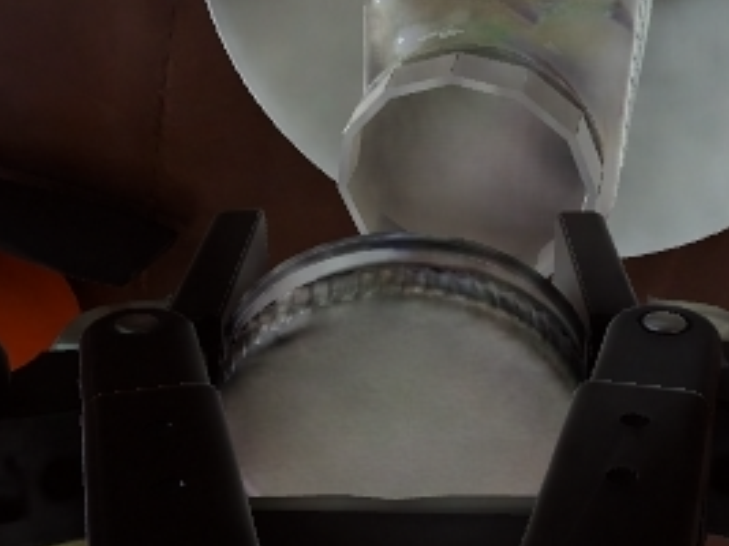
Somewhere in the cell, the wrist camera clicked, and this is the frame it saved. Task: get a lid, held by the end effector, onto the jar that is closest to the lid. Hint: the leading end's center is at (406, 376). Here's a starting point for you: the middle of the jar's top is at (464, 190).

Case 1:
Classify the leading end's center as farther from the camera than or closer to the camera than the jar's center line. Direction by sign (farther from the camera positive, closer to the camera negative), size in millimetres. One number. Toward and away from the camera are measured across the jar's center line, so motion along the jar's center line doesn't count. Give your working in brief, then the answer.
Leading end at (406, 376), jar at (464, 190)
Gap along the axis ≈ 40.4 mm
Pushed straight on, it lands at (471, 183)
Its miss has a component of 9.5 px closer to the camera
Scale that way ≈ 5.53 px/mm
Offset = 9.5 / 5.53 = 1.7 mm
So: -1.7
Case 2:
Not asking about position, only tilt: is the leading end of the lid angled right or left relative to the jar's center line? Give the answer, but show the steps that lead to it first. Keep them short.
Leading end at (406, 376)
10 mm back along its center line: (403, 439)
If it were straight, that would be at (386, 437)
The difference has a component of 16.7 px right
At about 8.92 px/mm, that's 16.7 / 8.92 = 1.9 mm
Its rear end leans asin(1.9 / 10) = 11° that way, so its leading end points left
So: left
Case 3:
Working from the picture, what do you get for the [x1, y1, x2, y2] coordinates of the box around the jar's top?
[337, 77, 595, 292]
